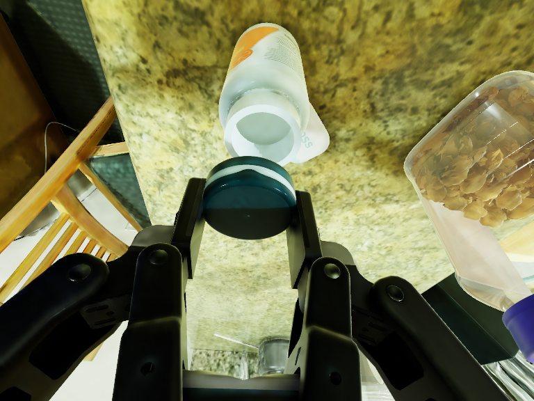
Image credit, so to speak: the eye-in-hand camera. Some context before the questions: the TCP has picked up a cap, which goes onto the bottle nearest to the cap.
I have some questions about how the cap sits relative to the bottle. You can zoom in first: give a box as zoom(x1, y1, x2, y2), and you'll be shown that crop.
zoom(170, 50, 360, 240)
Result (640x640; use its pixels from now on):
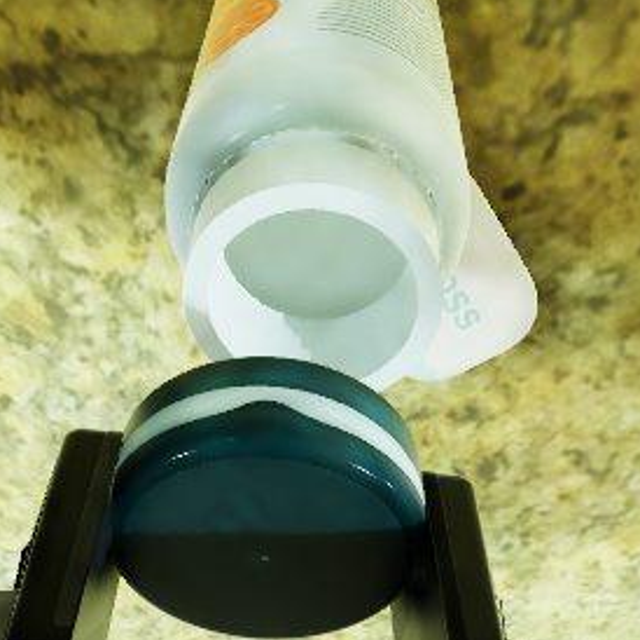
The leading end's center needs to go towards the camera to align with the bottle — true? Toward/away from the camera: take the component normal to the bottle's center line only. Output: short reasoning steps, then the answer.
Leading end at x=271, y=472, bottle at x=313, y=307
Gap along the axis ≈ 25.1 mm
Pushed straight on, it lands at x=282, y=355
Its miss has a component of 51.2 px away from the camera
Scale that way ≈ 5.41 px/mm
Offset = 51.2 / 5.41 = 9.5 mm
Answer: yes
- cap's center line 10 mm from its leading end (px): x=267, y=529
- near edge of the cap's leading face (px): x=279, y=354
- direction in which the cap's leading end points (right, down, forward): [0.01, -0.75, 0.66]
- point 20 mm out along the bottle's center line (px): x=306, y=397
